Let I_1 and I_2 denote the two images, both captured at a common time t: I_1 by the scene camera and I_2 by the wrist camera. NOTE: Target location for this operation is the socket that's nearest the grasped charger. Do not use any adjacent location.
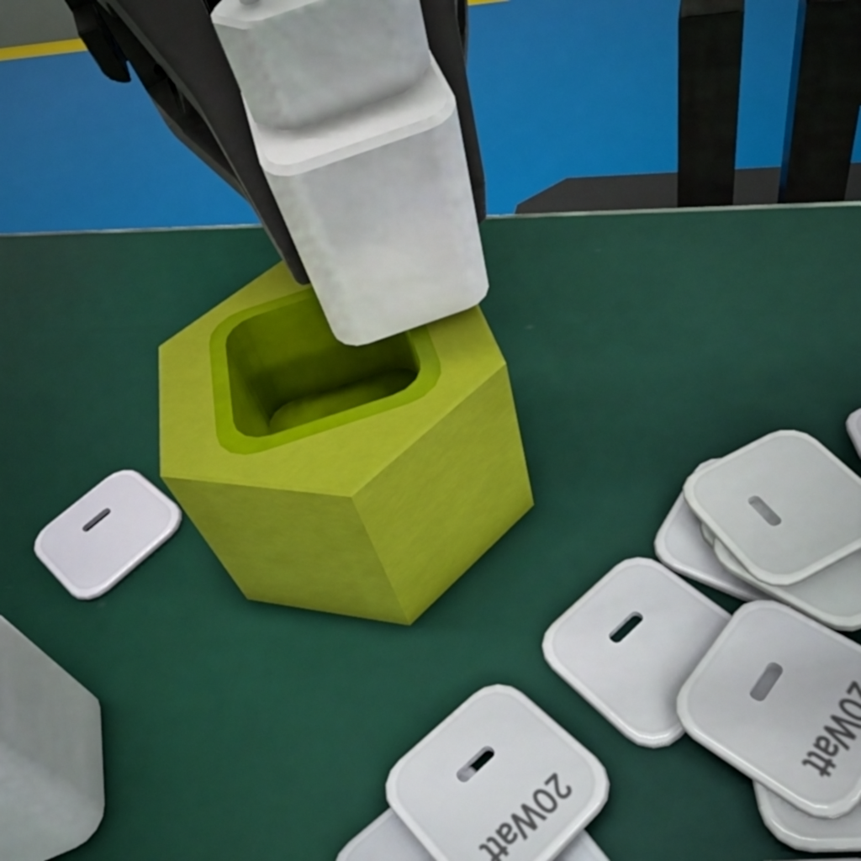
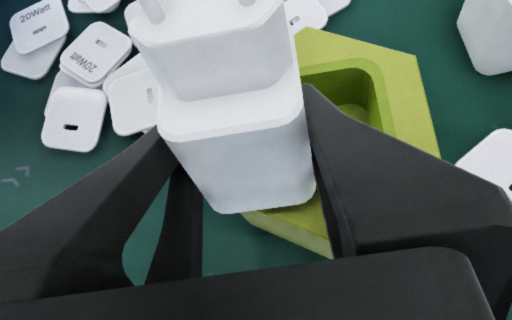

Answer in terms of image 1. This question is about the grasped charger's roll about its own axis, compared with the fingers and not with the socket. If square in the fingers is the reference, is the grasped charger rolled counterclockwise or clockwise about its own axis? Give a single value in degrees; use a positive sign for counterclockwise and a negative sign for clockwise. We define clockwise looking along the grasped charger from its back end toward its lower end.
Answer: -1
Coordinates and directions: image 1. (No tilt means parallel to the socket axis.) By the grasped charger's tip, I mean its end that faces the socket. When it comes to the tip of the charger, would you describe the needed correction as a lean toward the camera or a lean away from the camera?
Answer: Toward
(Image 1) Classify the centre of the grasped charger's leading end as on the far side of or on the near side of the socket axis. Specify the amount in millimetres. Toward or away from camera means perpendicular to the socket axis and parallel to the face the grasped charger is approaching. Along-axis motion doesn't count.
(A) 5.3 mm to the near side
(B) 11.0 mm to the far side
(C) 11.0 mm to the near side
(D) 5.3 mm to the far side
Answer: B
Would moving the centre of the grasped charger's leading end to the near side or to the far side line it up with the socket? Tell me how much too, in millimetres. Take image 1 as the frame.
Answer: 11.0 mm to the near side
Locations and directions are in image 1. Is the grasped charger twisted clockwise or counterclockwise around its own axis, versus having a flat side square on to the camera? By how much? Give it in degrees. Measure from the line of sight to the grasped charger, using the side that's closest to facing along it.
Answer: 3° counterclockwise
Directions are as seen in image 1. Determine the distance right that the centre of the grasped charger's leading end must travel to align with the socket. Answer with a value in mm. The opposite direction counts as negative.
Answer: -21.0
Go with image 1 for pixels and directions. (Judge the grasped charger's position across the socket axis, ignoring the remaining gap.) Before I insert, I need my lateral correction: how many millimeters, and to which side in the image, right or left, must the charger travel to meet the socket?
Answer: 21.0 mm, left
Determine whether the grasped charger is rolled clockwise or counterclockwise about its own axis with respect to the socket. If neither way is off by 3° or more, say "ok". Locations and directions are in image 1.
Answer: ok
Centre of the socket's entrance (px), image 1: (318, 352)
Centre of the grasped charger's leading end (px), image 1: (397, 273)
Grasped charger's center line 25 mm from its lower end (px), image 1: (369, 179)
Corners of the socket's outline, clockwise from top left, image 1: (223, 325), (388, 272), (428, 383), (235, 446)
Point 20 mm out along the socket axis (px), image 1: (285, 274)
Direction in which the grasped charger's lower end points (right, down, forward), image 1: [0.18, 0.55, 0.82]
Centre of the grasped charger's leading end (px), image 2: (259, 161)
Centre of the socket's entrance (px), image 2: (320, 124)
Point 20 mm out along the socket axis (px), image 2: (317, 95)
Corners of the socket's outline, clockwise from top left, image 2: (258, 83), (369, 64), (391, 170), (268, 187)
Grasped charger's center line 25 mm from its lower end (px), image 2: (242, 117)
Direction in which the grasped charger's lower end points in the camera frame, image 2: [0.18, 0.47, 0.86]
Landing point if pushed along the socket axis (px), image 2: (261, 166)
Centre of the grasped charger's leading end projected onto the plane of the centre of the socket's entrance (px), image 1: (402, 289)
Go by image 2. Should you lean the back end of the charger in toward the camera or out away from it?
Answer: toward
